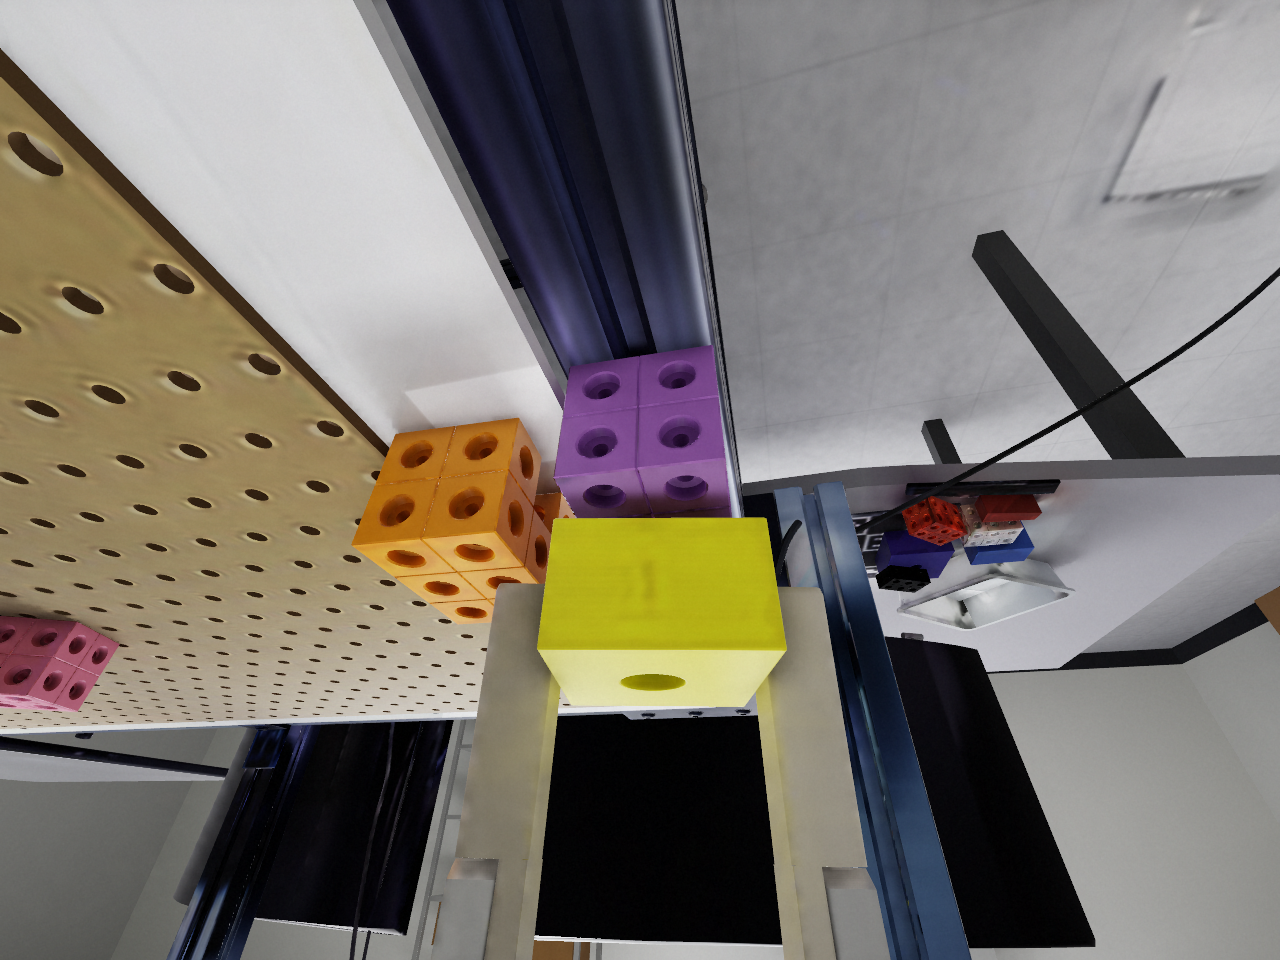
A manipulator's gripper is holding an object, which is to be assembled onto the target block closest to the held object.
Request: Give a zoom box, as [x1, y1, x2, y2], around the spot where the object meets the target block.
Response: [460, 420, 780, 740]
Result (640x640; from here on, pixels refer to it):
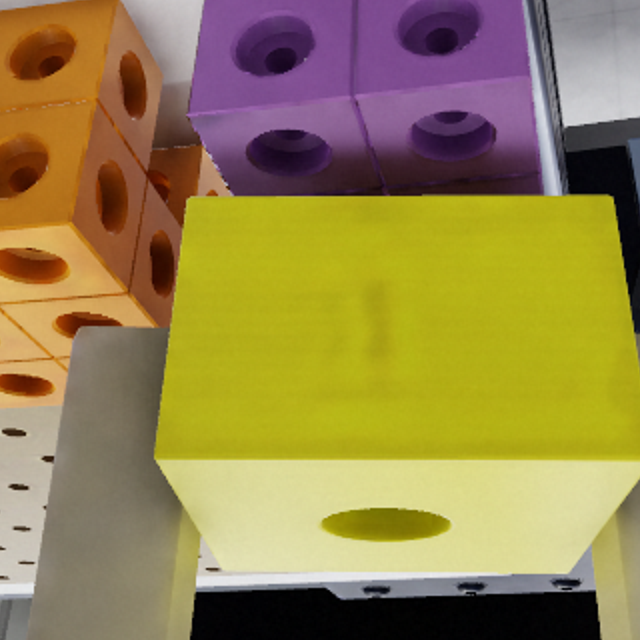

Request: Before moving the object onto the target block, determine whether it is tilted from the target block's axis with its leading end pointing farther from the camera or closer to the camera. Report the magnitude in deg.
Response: closer, 0.9°

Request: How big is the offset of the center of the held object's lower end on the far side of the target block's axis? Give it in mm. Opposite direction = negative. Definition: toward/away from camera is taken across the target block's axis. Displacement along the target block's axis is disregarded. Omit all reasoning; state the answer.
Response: 2.3

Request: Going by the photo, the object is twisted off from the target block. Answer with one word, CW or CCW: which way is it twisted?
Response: CW

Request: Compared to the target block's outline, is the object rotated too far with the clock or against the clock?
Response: with

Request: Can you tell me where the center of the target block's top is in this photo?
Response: [397, 225]

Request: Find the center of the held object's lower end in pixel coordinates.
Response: [396, 293]

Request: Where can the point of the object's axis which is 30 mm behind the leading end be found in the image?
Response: [399, 526]

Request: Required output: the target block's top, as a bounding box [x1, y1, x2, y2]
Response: [182, 75, 558, 326]

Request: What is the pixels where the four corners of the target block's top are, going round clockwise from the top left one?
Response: [182, 116], [532, 75], [558, 307], [305, 326]

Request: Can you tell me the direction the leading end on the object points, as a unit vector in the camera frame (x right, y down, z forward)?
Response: [0.01, -0.82, 0.58]

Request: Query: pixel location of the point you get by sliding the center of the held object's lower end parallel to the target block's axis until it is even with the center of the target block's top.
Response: [396, 233]
